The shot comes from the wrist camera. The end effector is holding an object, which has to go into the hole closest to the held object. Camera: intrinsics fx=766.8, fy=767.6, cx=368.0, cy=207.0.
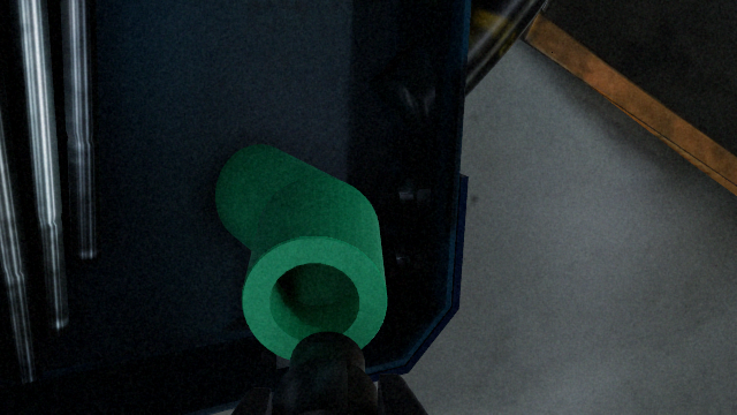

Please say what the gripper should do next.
Move the object 3 mm left and 2 mm away from the camera. Then slide it straight in.
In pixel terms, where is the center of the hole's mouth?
(314, 303)
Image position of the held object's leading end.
(327, 361)
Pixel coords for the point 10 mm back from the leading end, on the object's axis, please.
(326, 397)
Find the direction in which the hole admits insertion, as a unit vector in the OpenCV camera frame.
[-0.03, -0.38, 0.92]
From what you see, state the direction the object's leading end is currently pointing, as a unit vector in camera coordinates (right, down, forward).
[-0.03, -0.37, 0.93]
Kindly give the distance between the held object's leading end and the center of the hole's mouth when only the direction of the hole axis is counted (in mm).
24
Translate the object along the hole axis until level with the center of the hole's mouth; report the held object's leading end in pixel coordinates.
(329, 293)
